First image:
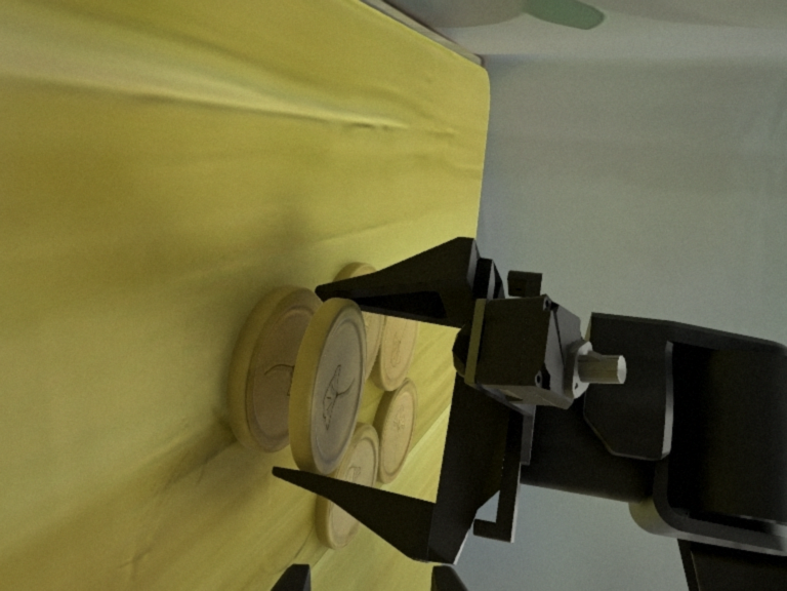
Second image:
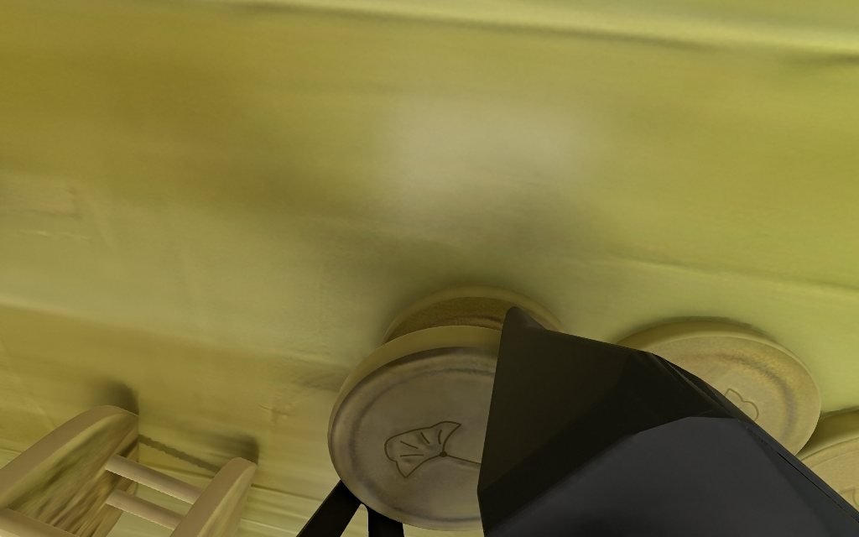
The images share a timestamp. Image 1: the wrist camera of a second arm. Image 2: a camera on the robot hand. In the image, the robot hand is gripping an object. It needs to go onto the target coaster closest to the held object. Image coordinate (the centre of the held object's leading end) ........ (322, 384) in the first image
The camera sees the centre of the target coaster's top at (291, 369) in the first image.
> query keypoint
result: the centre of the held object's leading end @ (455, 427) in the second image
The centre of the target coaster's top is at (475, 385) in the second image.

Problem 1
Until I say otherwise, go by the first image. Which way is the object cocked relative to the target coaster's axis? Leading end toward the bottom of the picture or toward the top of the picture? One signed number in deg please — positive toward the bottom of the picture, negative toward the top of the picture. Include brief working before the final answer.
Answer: Leading end at (322, 384)
10 mm back along its center line: (343, 387)
If it were straight, that would be at (342, 388)
The difference has a component of 1.5 px toward the top of the picture
At about 2.26 px/mm, that's 1.5 / 2.26 = 0.7 mm
Its rear end leans asin(0.7 / 10) = 4° that way, so its leading end points toward the bottom of the picture
Final answer: 4
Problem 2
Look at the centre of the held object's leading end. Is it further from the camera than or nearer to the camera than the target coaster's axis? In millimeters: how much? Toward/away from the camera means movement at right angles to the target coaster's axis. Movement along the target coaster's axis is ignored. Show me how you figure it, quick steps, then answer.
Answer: The first image: leading end at (322, 384), target coaster at (291, 369)
The second image: leading end at (455, 427), target coaster at (475, 385)
Let g be the gap along the axis, d the offset away from the first image's camera, and s the offset downward in the first image
s ≈ 3.4 mm
In the first image it looks 15.2 mm out along the axis: 0.89 g + 0.46 d = 15.2
In the second image it looks -6.6 mm across the axis (right is positive): 0.84 d - 0.54 s = -6.6
Solving: g = 20.0 mm, d = -5.7 mm
Final answer: nearer, 5.7 mm
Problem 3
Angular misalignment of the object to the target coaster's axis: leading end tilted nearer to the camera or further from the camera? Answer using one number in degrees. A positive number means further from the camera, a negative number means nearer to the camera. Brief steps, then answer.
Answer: If it were straight, the object would be seen about 66° from end-on
It's seen about 72° from end-on
Its rear end leans 72 - 66 = 6° further from the camera, so its leading end points nearer to the camera
Final answer: -6
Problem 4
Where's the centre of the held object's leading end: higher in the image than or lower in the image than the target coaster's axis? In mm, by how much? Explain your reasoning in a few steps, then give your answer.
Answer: Leading end at (322, 384), target coaster at (291, 369)
Gap along the axis ≈ 20.0 mm
Pushed straight on, it lands at (284, 375)
Its miss has a component of 7.3 px toward the bottom of the picture
Scale that way ≈ 2.17 px/mm
Offset = 7.3 / 2.17 = 3.4 mm
Final answer: lower, 3.4 mm
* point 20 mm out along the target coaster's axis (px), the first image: (329, 378)
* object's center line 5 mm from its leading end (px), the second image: (456, 440)
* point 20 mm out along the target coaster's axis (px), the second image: (475, 429)
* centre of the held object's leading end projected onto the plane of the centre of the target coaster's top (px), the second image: (458, 384)
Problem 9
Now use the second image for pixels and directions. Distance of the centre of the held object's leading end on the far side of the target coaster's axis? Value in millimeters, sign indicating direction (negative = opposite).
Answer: 0.0
